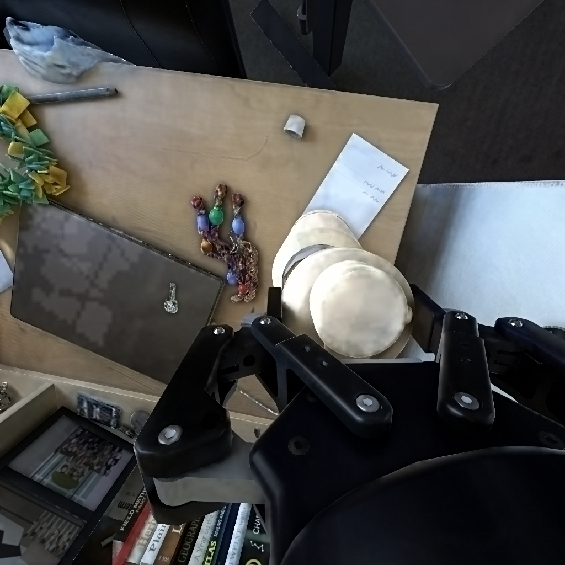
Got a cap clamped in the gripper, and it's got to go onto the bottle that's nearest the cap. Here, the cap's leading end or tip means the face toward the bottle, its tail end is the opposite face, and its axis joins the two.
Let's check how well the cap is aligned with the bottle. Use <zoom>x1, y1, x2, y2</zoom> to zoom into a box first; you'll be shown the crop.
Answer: <zoom>270, 200, 470, 400</zoom>
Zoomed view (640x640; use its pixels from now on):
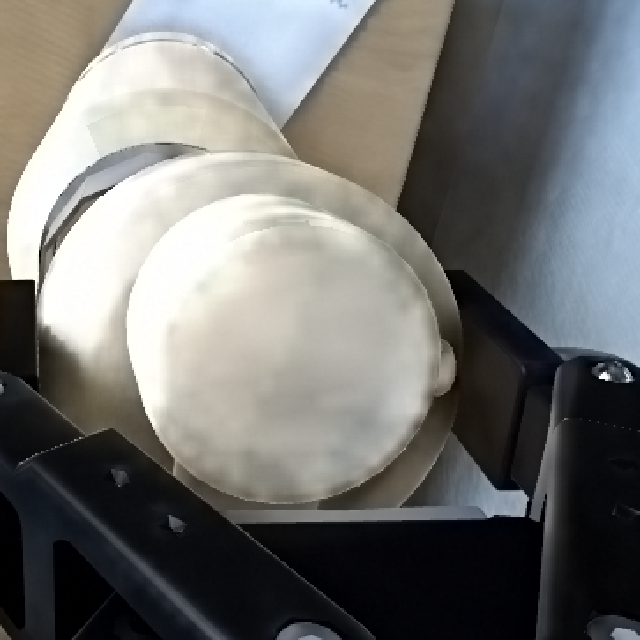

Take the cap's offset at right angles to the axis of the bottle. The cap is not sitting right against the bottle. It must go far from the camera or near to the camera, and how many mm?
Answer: Far from the camera, by 10.9 mm.

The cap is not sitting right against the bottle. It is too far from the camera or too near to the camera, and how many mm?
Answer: Too near to the camera, by 10.9 mm.

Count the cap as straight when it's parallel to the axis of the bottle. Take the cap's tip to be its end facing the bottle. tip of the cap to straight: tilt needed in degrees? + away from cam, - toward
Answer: -5°

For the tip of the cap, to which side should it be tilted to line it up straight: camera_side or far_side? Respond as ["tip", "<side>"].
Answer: ["tip", "camera_side"]

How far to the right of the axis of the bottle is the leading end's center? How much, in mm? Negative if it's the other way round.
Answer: +12.2

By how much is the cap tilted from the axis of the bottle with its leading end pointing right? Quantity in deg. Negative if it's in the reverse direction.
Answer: -7

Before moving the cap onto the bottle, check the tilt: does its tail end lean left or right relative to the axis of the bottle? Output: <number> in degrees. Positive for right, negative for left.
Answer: +7
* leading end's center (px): (222, 337)
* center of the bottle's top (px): (160, 297)
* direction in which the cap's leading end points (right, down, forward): [0.01, -0.22, 0.98]
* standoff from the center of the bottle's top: 53.3 mm
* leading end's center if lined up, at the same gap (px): (161, 394)
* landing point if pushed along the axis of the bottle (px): (207, 251)
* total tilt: 9°
